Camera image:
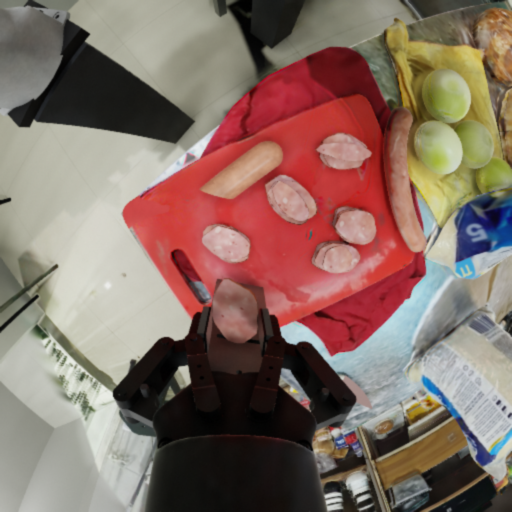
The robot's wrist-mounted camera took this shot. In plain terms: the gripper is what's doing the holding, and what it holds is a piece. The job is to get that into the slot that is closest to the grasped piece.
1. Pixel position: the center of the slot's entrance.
[239, 339]

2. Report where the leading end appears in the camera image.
[236, 342]

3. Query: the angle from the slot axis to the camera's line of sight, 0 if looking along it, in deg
50.1°

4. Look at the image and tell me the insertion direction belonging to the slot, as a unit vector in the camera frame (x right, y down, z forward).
[-0.23, 0.91, 0.35]

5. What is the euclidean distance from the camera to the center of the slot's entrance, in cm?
23.8 cm

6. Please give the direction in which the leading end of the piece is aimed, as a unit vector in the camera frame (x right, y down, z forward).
[0.00, 0.93, 0.38]

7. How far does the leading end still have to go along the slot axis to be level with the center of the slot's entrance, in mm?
4.1 mm

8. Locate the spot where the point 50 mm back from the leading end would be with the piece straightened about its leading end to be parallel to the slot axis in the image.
[248, 296]

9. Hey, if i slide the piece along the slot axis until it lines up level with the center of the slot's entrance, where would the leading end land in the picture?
[235, 345]

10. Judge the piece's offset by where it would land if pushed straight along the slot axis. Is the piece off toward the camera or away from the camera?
toward the camera

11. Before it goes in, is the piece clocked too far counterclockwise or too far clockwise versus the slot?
clockwise

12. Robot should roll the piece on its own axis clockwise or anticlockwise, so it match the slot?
anticlockwise

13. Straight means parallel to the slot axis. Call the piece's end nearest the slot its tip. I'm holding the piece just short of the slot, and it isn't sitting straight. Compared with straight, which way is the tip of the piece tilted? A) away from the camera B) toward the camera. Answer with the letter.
A

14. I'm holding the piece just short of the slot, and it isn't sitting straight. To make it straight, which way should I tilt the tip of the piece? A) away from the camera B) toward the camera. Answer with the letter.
B

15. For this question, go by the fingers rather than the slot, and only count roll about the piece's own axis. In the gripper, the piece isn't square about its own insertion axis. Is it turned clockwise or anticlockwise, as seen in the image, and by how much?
clockwise, 19.1°

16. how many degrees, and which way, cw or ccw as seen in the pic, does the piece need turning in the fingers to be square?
19.1° ccw

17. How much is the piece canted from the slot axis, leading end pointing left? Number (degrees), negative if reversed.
-12.7

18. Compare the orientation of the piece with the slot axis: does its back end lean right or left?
Left
